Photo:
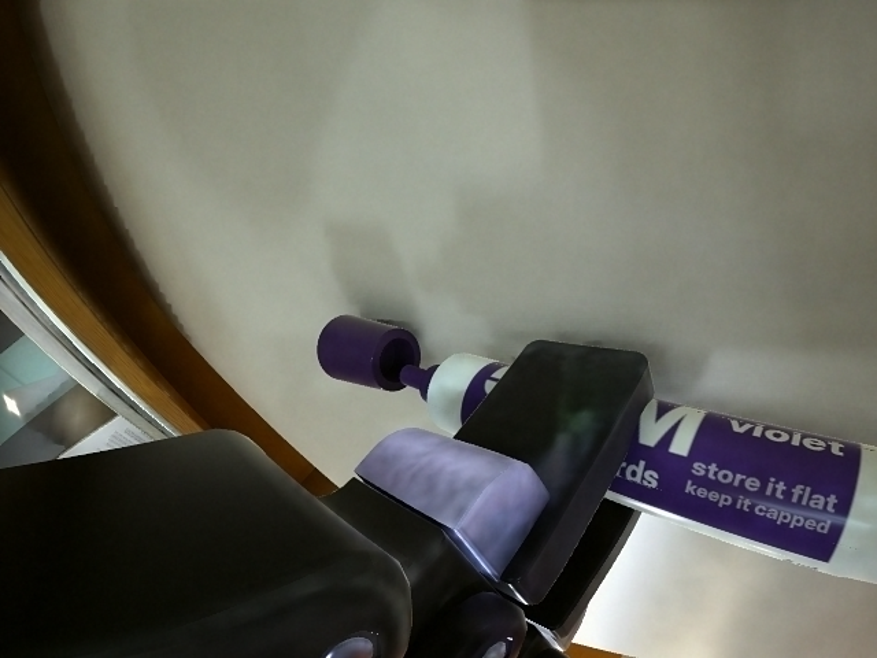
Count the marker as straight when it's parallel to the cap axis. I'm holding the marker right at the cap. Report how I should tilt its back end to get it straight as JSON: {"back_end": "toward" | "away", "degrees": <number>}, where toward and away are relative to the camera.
{"back_end": "away", "degrees": 3}

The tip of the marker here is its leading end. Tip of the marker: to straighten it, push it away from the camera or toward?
Toward

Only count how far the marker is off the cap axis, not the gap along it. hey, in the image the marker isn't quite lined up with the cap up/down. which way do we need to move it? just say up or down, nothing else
up

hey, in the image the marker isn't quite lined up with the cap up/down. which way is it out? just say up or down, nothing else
down

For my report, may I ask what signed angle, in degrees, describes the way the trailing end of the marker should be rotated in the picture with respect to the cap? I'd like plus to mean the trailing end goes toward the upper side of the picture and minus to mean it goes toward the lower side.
+3°

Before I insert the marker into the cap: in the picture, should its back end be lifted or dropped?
Lifted
